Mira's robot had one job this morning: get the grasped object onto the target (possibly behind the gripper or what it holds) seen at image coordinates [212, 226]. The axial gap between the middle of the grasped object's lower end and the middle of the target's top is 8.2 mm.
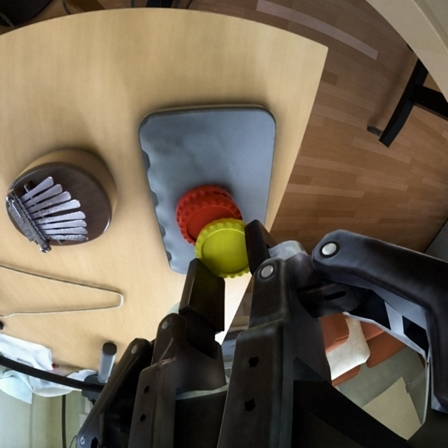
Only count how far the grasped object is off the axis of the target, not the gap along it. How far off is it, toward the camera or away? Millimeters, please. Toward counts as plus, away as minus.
-8 mm
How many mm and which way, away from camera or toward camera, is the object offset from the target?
8 mm away from the camera.
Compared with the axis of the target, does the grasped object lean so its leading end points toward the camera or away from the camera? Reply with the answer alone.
Away
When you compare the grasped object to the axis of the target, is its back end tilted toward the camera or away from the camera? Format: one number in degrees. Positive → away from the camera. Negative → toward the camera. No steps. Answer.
-18.0
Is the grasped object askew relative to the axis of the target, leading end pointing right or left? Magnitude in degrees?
Right, 9.8°
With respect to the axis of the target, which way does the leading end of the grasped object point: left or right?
Right
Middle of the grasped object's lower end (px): (228, 246)
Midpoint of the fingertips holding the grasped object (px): (233, 252)
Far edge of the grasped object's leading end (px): (232, 271)
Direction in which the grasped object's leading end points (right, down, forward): [0.04, -0.42, 0.90]
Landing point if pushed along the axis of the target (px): (225, 235)
